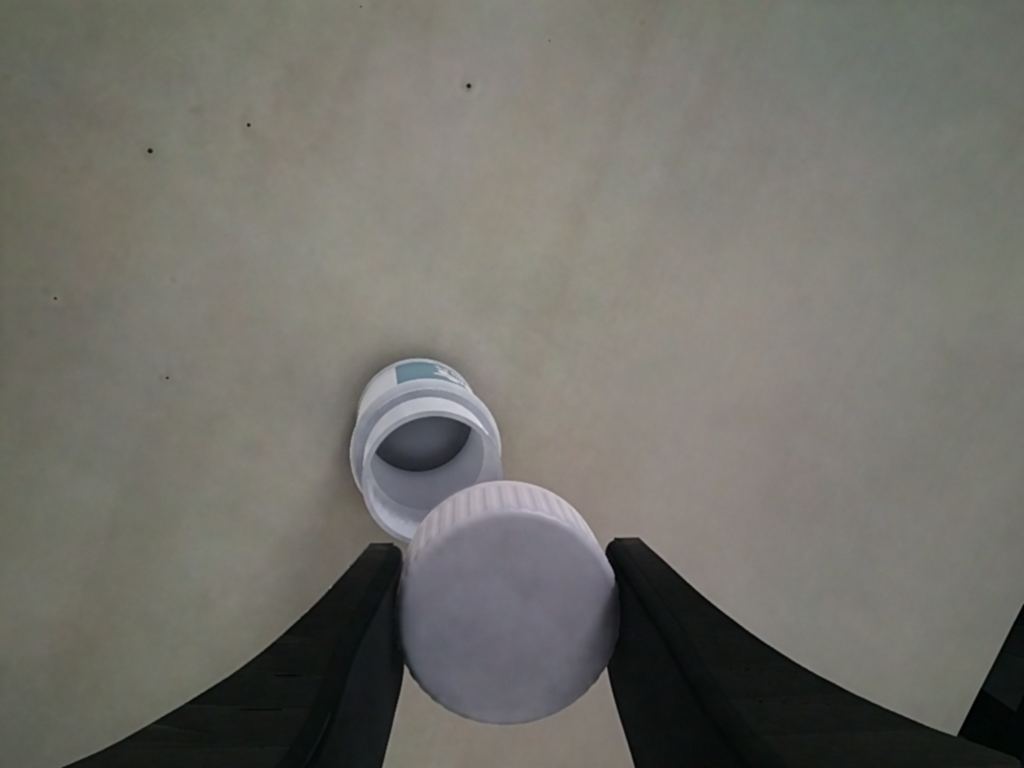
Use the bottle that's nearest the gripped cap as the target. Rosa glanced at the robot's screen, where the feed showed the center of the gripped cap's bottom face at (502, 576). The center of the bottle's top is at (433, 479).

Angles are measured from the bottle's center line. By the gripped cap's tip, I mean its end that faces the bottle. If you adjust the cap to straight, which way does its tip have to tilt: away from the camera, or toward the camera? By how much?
Toward the camera, 6 degrees

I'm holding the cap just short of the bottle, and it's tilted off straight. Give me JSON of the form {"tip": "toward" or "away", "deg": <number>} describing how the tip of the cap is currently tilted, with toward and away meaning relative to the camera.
{"tip": "away", "deg": 6}

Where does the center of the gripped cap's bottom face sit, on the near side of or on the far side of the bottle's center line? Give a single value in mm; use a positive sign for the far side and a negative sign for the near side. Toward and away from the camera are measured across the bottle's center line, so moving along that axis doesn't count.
12.2

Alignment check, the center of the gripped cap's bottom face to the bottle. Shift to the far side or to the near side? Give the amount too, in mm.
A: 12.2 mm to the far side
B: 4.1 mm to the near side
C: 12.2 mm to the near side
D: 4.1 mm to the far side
C

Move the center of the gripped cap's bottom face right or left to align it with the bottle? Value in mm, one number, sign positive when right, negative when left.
-6.9

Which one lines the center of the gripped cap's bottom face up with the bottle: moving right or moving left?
Left

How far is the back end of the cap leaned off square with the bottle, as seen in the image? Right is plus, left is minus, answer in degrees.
-5°

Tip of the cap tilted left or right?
Right

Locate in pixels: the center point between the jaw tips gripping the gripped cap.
(504, 586)

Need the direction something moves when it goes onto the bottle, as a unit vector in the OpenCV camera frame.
[-0.19, -0.15, 0.97]

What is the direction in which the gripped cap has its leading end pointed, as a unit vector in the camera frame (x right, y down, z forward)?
[-0.07, -0.08, 0.99]

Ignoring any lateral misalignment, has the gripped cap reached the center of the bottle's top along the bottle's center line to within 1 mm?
No

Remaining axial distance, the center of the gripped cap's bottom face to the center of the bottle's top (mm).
30.1 mm

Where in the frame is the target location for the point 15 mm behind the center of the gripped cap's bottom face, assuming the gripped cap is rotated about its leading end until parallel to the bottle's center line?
(519, 617)

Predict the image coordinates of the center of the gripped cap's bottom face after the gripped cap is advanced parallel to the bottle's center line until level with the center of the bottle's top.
(479, 518)

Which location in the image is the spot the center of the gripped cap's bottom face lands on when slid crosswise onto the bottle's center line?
(446, 529)
